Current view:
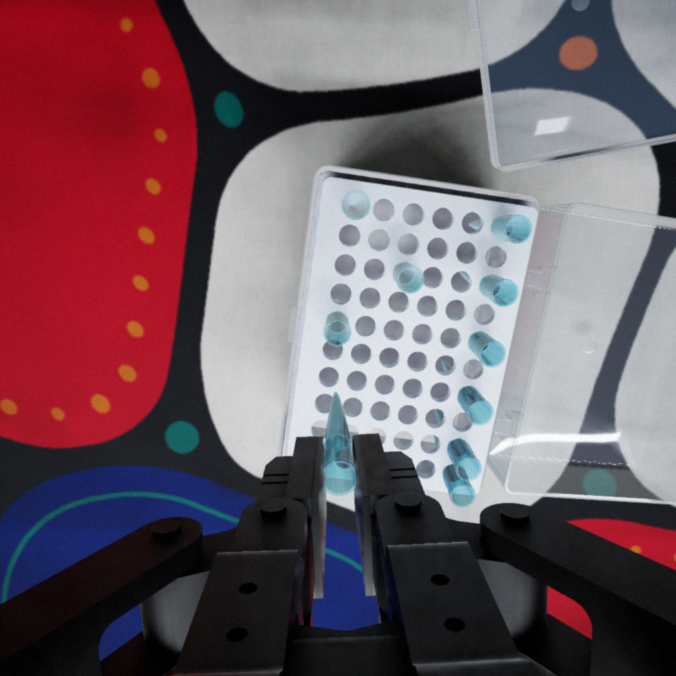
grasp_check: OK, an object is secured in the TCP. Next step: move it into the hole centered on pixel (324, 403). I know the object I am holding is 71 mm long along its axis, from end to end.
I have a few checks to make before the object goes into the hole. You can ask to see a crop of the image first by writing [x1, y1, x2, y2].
[280, 330, 390, 440]
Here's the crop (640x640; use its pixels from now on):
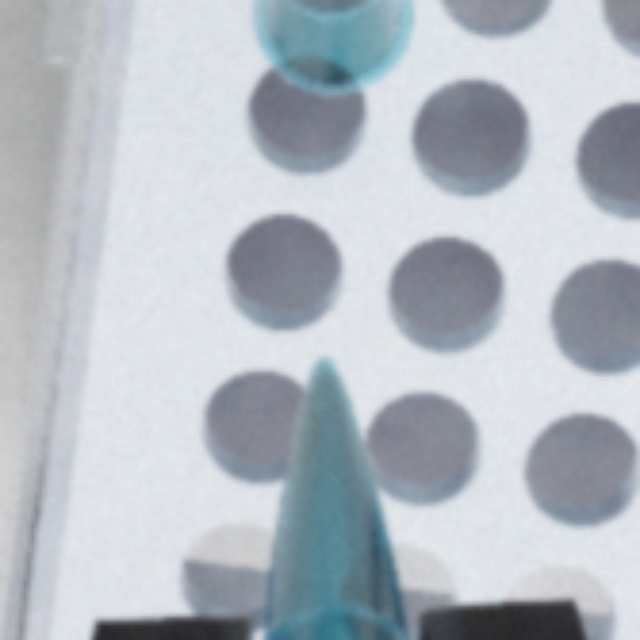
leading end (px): (324,368)
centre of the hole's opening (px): (261,426)
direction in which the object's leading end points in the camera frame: [-0.02, -0.19, 0.98]
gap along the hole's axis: 12.2 mm
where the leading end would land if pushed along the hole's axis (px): (322,310)
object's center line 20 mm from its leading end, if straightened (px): (327,481)

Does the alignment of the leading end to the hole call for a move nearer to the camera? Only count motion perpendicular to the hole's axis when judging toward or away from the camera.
no

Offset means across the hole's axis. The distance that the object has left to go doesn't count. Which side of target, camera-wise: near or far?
Near.

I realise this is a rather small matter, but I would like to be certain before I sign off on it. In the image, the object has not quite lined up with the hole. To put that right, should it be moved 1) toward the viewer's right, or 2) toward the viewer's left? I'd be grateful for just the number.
2

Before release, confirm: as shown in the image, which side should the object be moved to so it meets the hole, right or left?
Left

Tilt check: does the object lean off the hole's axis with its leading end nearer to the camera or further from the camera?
further
